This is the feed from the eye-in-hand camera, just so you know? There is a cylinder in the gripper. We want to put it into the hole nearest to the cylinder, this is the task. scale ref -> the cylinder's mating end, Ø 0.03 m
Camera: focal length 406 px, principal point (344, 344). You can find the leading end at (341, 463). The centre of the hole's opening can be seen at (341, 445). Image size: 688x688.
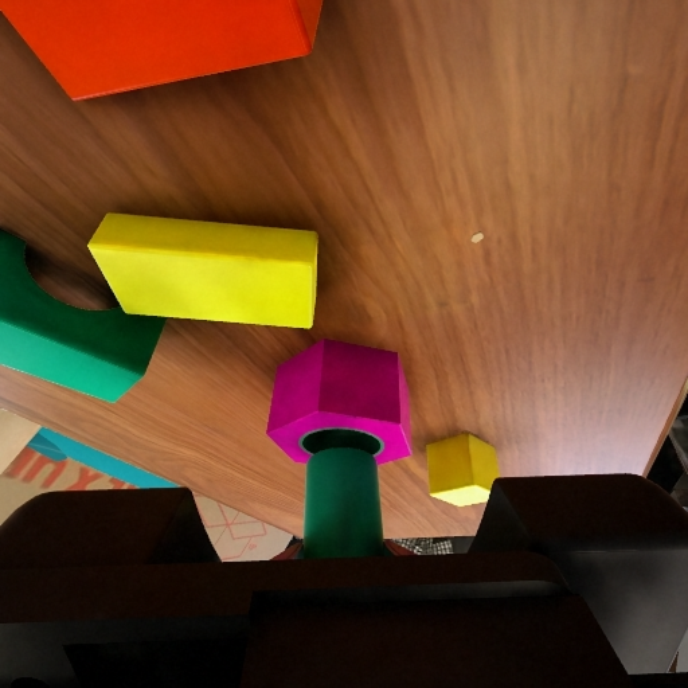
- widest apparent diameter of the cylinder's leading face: 71 px
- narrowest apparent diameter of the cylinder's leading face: 32 px
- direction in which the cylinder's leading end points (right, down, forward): [-0.02, -0.74, 0.67]
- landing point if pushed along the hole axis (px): (342, 453)
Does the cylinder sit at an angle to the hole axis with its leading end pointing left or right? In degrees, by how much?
left, 3°
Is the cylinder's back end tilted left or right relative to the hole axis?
right
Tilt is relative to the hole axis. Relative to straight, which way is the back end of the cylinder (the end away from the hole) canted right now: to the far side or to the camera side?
Camera side
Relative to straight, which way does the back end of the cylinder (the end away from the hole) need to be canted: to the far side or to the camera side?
Far side
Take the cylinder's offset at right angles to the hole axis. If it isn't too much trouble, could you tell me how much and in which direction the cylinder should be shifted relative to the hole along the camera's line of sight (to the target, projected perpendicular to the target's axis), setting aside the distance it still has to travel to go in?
9.1 mm toward the camera
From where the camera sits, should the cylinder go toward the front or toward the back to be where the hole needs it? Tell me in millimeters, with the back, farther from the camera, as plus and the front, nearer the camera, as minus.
-9.1 mm
